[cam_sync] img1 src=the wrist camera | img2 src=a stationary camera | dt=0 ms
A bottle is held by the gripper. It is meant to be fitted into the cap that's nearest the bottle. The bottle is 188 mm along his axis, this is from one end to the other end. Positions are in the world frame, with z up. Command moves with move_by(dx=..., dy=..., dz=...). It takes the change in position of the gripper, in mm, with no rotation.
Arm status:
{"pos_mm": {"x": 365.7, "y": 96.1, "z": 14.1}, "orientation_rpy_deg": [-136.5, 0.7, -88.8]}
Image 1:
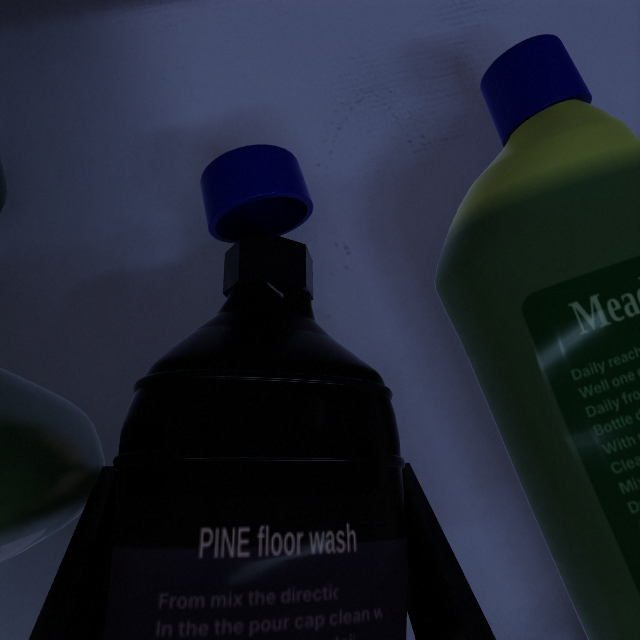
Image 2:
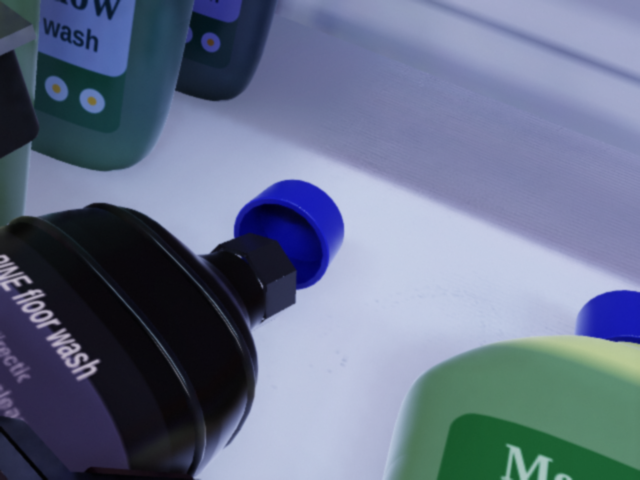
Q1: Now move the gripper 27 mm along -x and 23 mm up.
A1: move_by(dx=-27.0, dy=0.0, dz=23.0)
